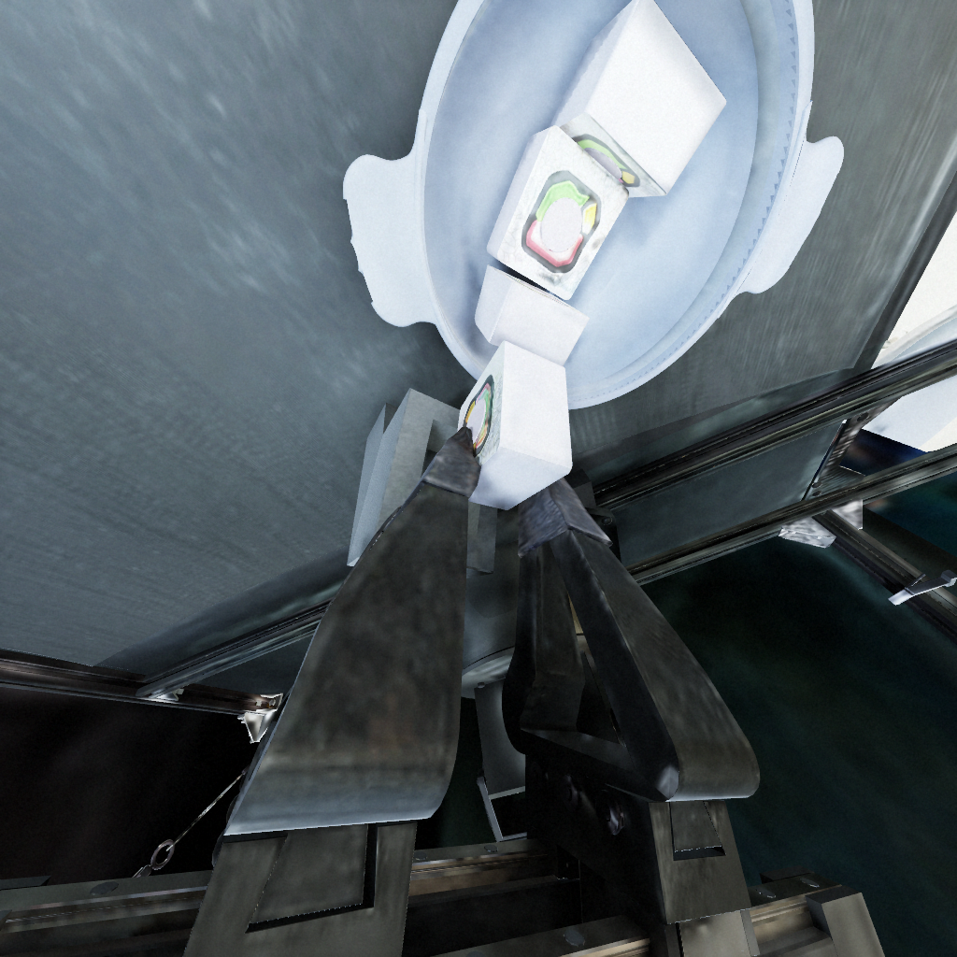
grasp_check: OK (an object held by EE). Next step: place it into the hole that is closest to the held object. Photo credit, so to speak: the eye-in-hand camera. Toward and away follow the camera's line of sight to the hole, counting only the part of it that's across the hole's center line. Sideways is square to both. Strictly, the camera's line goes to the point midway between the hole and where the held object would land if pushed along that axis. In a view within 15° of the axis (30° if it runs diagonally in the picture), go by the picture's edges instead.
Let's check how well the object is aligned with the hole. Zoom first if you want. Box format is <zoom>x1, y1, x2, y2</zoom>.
<zoom>340, 310, 610, 580</zoom>
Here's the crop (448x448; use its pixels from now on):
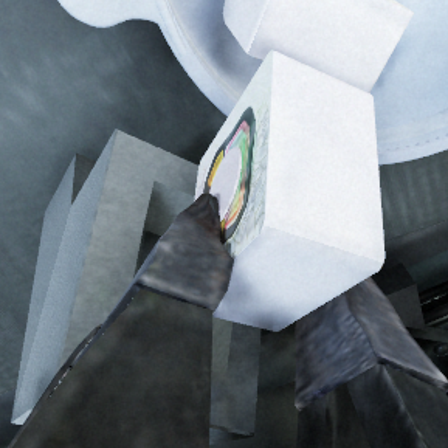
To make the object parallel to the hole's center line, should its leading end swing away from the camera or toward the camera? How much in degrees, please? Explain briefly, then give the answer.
If it were straight, the object would be seen about 41° from end-on
It's seen about 37° from end-on
Its tail end leans 41 - 37 = 4° toward the camera, so its leading end points away from the camera
=> 4° toward
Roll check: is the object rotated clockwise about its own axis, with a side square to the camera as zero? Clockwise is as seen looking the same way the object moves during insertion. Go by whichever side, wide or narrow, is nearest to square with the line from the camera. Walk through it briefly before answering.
Across its leading end, its midline runs from (190, 232) to (276, 257)
Square to the camera, that would run from (200, 212) to (269, 277)
So it's rolled about 33° counterclockwise
=> No
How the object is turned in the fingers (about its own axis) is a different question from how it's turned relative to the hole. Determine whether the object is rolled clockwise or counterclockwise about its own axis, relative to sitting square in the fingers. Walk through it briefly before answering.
Across its leading end, its midline runs from (190, 232) to (276, 257)
Square in the fingers, that would run from (190, 229) to (276, 260)
So it's rolled about 4° counterclockwise
=> Counterclockwise
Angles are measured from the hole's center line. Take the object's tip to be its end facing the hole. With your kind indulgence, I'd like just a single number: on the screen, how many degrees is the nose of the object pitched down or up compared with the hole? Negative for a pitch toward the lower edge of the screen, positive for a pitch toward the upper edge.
-5°
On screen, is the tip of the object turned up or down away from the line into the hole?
down
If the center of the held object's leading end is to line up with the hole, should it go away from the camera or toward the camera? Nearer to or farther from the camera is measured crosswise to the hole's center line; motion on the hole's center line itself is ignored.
Toward
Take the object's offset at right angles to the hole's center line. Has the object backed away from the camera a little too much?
Yes
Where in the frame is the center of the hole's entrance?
(189, 273)
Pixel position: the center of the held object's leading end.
(234, 245)
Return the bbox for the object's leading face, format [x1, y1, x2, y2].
[180, 163, 279, 333]
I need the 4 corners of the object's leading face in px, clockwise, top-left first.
(199, 163), (279, 191), (273, 333), (180, 311)
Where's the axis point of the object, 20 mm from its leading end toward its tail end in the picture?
(277, 200)
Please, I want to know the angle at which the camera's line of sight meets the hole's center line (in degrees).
35
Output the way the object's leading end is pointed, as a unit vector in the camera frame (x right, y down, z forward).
[-0.41, 0.38, 0.83]
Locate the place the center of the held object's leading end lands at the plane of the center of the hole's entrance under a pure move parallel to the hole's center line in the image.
(221, 255)
